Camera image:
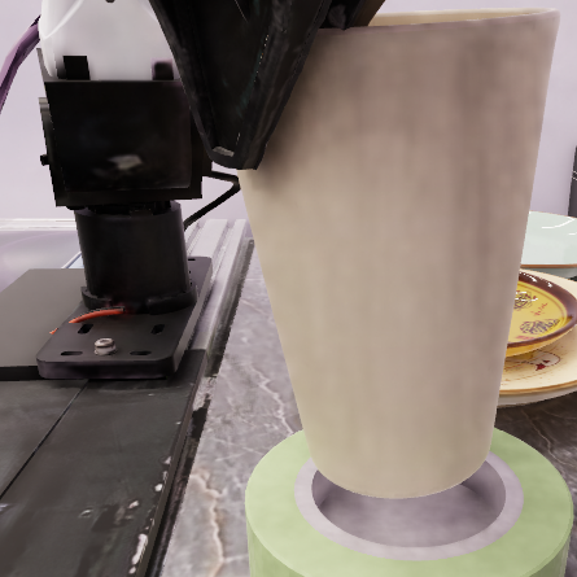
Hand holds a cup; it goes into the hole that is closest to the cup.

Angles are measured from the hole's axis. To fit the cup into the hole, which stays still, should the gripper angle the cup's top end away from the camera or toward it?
Angle the top end 4 degrees away from the camera.
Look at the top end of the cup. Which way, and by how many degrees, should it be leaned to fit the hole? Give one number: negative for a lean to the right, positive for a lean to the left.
-4°
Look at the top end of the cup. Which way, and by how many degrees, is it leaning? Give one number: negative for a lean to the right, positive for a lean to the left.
+4°
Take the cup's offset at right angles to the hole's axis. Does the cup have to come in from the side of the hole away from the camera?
Yes
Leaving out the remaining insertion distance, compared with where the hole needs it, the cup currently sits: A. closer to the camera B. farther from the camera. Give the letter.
B
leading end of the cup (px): [399, 444]
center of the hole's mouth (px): [408, 484]
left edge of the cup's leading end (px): [312, 445]
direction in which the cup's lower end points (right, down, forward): [0.05, 0.88, 0.48]
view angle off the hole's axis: 56°
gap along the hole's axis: 11 mm
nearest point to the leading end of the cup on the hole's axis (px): [409, 457]
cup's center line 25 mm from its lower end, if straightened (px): [402, 378]
